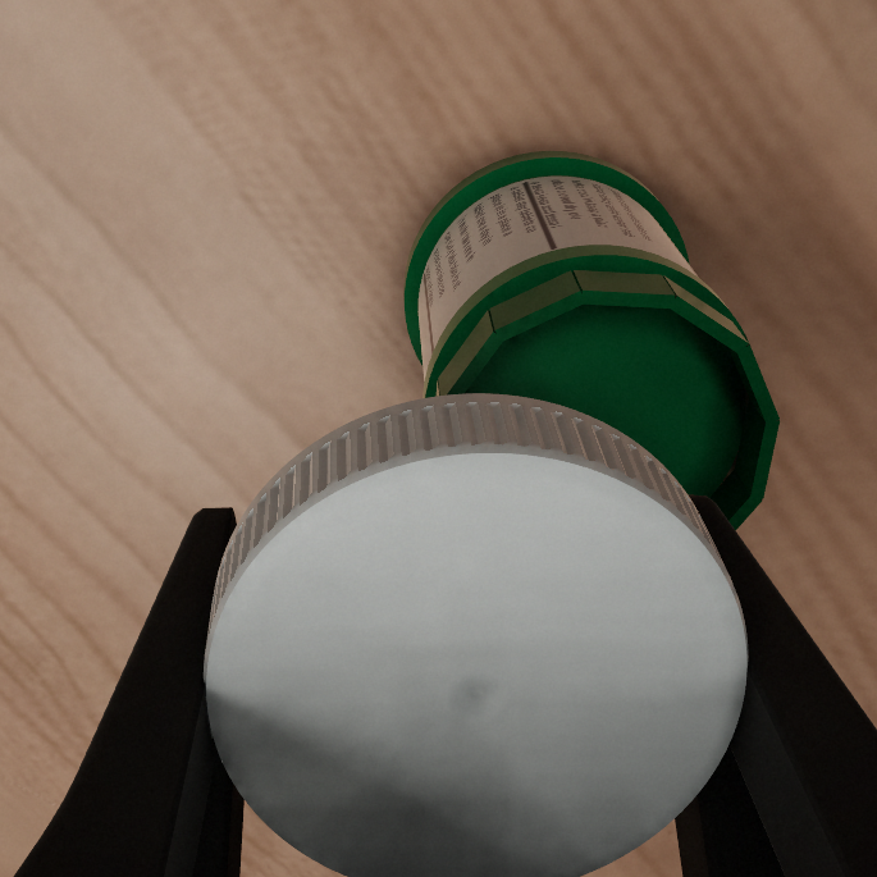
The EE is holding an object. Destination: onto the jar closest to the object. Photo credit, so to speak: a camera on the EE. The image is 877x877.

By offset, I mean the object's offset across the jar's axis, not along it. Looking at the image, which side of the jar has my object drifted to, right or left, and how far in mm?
Left, 15.6 mm
